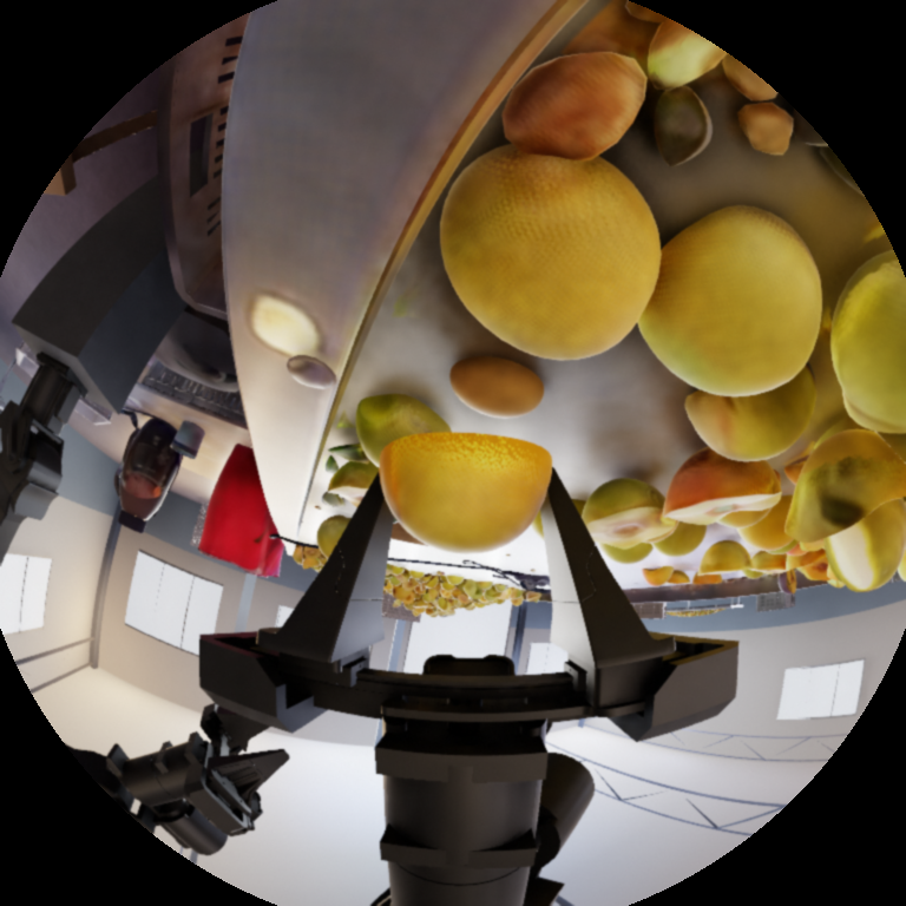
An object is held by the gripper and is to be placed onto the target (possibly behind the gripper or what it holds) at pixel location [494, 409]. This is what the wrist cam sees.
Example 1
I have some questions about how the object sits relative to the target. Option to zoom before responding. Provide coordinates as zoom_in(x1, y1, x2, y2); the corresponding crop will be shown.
zoom_in(350, 360, 590, 600)
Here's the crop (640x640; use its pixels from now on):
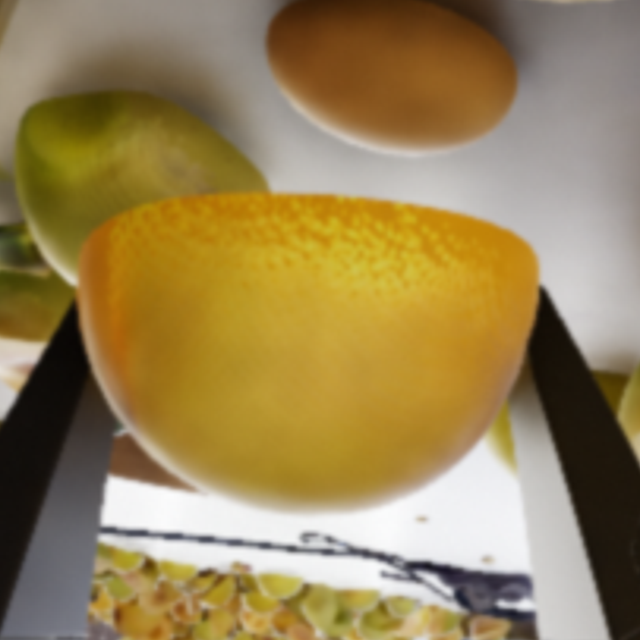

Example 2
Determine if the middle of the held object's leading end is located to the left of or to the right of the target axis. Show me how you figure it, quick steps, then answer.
Leading end at (311, 282), target at (385, 132)
Gap along the axis ≈ 20.5 mm
Pushed straight on, it lands at (330, 160)
Its miss has a component of 49.9 px to the left
Scale that way ≈ 6.79 px/mm
Offset = 49.9 / 6.79 = 7.3 mm
=> Left

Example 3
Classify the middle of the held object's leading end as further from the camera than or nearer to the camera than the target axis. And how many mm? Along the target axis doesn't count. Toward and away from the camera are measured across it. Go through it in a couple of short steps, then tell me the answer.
Leading end at (311, 282), target at (385, 132)
Gap along the axis ≈ 20.5 mm
Pushed straight on, it lands at (330, 160)
Its miss has a component of 35.2 px further from the camera
Scale that way ≈ 3.58 px/mm
Offset = 35.2 / 3.58 = 9.8 mm
=> 9.8 mm further

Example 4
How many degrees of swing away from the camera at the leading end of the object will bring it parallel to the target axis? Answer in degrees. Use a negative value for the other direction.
+1

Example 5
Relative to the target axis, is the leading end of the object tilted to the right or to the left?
Left

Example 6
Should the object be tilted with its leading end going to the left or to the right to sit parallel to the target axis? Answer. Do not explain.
Right

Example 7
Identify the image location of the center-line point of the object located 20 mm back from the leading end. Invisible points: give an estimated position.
(307, 419)

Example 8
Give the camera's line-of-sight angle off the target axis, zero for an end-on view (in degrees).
57

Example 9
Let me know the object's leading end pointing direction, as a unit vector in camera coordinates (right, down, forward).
[0.04, -0.91, 0.41]

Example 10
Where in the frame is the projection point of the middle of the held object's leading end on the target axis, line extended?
(368, 261)
